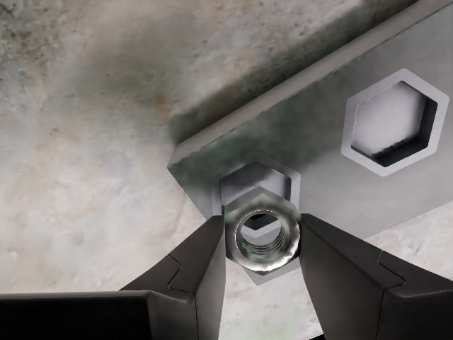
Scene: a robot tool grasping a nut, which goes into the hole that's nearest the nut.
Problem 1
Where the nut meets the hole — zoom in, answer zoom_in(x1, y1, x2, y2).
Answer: zoom_in(180, 80, 360, 260)
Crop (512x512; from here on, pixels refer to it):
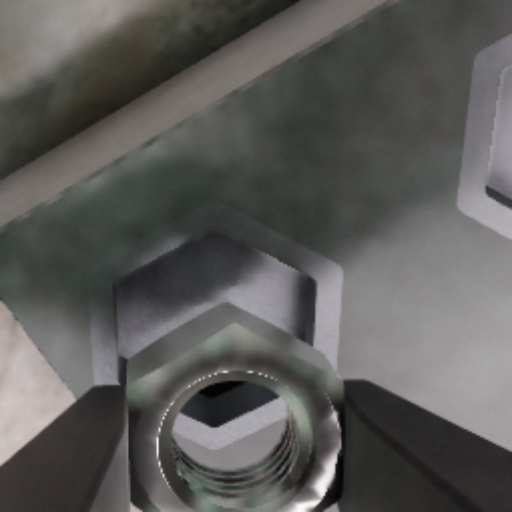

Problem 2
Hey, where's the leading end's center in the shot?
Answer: (225, 407)

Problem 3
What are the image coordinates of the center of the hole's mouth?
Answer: (214, 333)

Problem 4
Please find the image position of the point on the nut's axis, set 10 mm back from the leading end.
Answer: (234, 438)

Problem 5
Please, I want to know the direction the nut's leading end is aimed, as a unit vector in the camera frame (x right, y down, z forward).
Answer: [0.00, -0.18, 0.98]

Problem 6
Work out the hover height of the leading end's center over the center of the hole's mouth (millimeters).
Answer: 17.5

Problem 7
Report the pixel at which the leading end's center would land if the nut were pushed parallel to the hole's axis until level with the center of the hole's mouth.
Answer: (216, 334)

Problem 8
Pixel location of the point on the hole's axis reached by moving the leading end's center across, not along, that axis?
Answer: (223, 406)

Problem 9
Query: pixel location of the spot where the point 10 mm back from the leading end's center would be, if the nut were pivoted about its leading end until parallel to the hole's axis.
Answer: (232, 459)

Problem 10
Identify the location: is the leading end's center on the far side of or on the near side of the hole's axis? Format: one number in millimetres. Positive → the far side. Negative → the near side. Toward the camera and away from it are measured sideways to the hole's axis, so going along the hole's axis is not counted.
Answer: 0.2

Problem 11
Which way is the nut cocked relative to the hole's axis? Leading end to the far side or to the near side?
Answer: Far side

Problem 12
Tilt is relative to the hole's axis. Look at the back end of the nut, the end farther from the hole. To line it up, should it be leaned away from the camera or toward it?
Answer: Away

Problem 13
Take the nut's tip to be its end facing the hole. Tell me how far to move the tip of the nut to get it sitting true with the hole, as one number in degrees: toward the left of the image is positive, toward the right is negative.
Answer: -3°

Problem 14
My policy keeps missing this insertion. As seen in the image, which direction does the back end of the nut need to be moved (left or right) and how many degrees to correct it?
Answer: Left, 3 degrees
